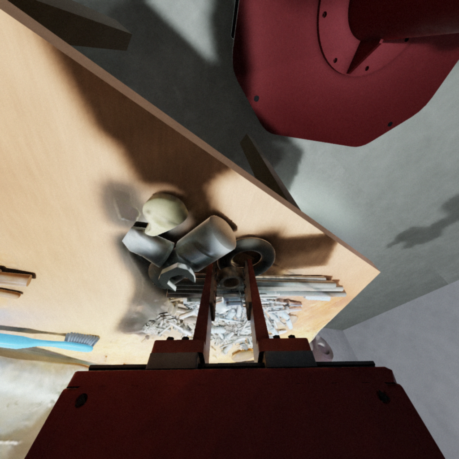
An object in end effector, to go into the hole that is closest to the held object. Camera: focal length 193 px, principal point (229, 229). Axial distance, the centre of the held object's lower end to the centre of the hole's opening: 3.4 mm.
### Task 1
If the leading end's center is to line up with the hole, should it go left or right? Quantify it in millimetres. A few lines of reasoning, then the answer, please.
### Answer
Leading end at (230, 274), hole at (247, 263)
Gap along the axis ≈ 3.4 mm
Pushed straight in, it lands at (229, 271)
Its miss has a component of 18.7 px left
Scale that way ≈ 1.14 px/mm
Offset = 18.7 / 1.14 = 16.4 mm
=> right, 16.4 mm
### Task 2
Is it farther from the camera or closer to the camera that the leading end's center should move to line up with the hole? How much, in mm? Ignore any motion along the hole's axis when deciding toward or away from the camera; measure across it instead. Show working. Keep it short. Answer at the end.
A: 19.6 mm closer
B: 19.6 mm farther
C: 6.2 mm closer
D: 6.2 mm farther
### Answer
Leading end at (230, 274), hole at (247, 263)
Gap along the axis ≈ 3.4 mm
Pushed straight in, it lands at (229, 271)
Its miss has a component of 4.3 px farther from the camera
Scale that way ≈ 0.69 px/mm
Offset = 4.3 / 0.69 = 6.2 mm
=> C
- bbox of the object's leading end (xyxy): [217, 266, 243, 281]
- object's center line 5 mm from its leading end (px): (230, 279)
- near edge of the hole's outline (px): (245, 251)
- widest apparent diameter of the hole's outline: 38 px
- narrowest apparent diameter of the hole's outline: 23 px
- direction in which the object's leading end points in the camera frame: [-0.11, -0.67, 0.73]
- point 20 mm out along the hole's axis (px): (251, 283)
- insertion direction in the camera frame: [-0.11, -0.66, 0.74]
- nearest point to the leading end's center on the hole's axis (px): (248, 266)
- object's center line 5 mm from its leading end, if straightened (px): (230, 279)
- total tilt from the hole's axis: 1°
